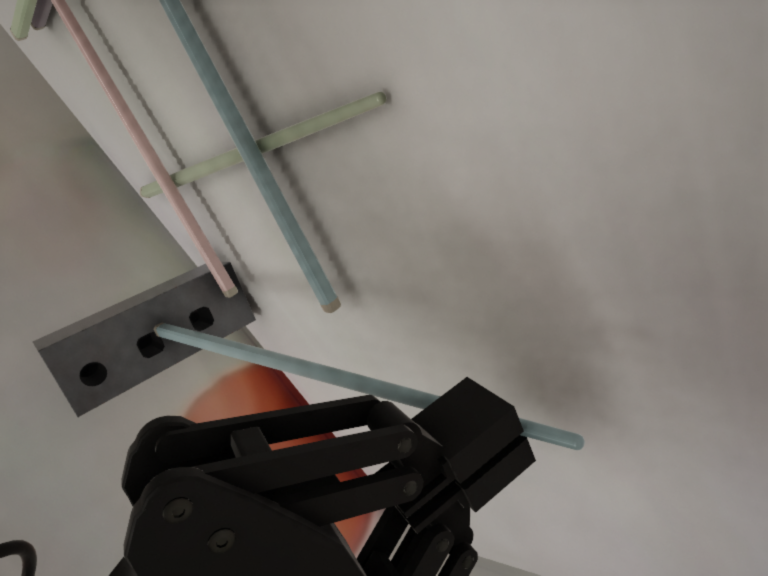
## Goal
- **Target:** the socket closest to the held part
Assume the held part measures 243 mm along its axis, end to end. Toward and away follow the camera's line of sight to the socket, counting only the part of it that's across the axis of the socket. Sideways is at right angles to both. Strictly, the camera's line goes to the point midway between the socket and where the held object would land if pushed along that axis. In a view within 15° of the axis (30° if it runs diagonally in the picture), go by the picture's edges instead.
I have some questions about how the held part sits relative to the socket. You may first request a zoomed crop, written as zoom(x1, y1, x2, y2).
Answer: zoom(110, 280, 210, 380)
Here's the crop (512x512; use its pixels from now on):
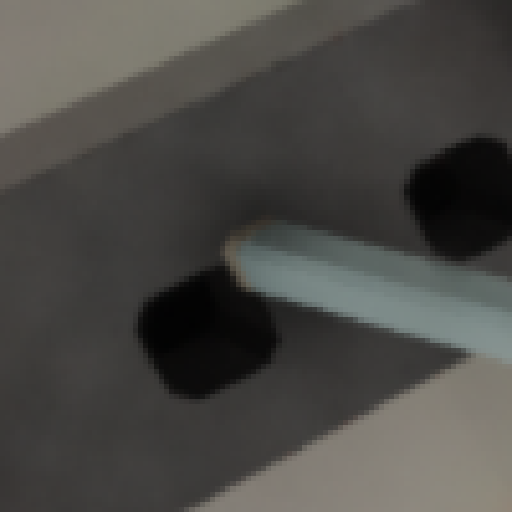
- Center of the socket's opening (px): (209, 332)
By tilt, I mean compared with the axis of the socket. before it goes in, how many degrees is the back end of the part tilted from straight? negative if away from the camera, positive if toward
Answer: -5°
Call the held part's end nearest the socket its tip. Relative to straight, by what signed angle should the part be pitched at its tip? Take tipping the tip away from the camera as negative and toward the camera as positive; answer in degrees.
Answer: -5°
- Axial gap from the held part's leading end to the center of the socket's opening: 1.0 mm
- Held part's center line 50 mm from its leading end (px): (455, 307)
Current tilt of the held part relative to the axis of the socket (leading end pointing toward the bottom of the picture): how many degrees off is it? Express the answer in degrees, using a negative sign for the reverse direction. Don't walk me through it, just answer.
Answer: 3
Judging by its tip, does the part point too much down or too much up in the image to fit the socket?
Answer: down
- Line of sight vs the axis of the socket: 16°
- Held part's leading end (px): (257, 253)
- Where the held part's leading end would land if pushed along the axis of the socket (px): (255, 252)
